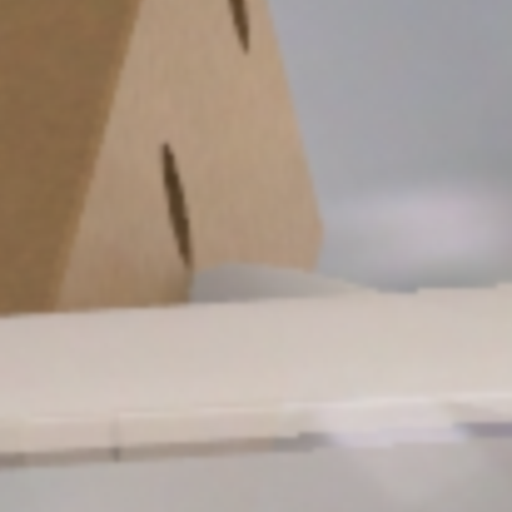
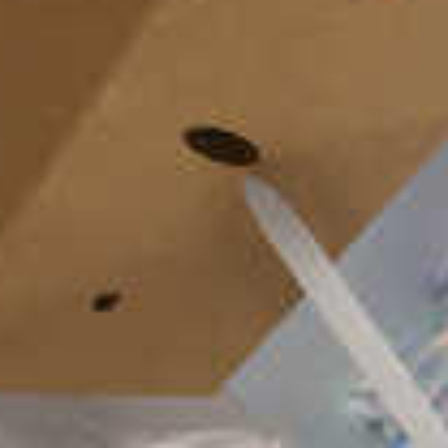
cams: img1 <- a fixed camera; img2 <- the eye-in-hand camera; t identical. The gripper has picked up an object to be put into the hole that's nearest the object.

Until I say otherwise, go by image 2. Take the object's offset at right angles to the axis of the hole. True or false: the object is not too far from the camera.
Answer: False

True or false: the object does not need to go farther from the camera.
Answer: True

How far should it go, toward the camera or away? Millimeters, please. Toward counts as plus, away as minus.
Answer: +5.2 mm

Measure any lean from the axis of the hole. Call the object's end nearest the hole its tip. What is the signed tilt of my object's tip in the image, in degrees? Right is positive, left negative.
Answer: -3.7°

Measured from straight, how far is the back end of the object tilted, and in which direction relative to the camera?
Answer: 17.2°, away from the camera

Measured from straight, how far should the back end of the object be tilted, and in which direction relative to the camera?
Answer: 17.2°, toward the camera

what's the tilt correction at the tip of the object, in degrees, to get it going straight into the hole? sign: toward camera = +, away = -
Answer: -17.2°
